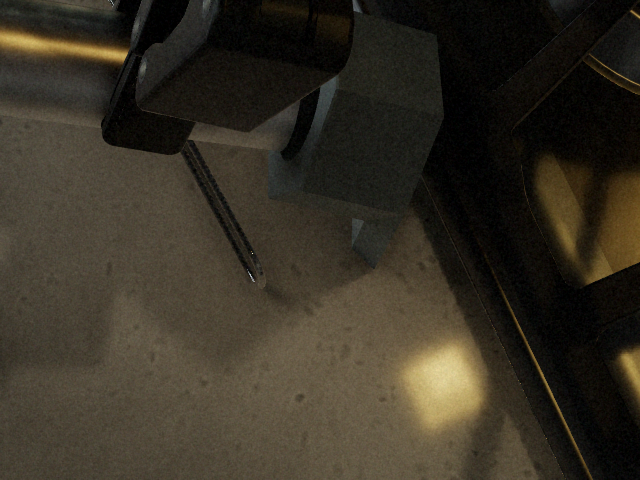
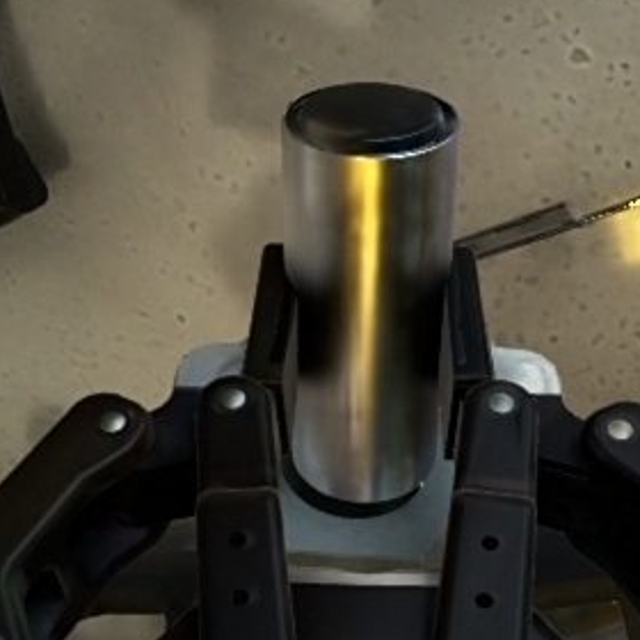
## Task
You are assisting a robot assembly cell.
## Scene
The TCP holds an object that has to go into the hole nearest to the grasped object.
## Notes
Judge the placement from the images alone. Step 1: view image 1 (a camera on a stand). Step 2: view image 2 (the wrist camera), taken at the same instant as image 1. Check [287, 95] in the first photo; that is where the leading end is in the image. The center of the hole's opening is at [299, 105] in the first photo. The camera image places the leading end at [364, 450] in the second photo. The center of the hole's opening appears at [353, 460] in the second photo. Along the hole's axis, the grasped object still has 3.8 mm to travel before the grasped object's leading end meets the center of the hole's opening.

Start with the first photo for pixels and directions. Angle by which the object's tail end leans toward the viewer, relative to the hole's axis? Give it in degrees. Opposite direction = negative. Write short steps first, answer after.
Leading end at [287, 95]
50 mm back along its center line: [105, 69]
If it were straight, that would be at [109, 49]
The difference has a component of 0.7 px away from the viewer
At about 0.47 px/mm, that's 0.7 / 0.47 = 1.5 mm
Its tail end leans asin(1.5 / 50) = 2° that way, so its leading end points toward the viewer
Final answer: -2
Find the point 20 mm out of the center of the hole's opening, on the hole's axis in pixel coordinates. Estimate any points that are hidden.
[231, 87]
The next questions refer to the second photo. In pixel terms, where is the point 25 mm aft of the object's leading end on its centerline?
[365, 361]
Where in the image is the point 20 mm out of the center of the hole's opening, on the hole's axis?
[359, 398]
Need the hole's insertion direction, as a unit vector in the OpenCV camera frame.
[-0.09, 0.83, 0.55]
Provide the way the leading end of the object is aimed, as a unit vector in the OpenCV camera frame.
[-0.03, 0.88, 0.47]
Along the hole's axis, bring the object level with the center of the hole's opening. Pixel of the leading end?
[363, 461]
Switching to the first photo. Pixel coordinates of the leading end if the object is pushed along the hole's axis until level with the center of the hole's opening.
[299, 99]
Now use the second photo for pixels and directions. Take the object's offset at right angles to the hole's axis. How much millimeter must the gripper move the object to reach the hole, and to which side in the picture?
2.1 mm to the left
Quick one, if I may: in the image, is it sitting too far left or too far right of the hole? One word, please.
right
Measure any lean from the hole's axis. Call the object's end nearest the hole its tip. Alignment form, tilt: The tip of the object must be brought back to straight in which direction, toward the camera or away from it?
The tip must be brought back 5° away from the camera.
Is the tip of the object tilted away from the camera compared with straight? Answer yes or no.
no
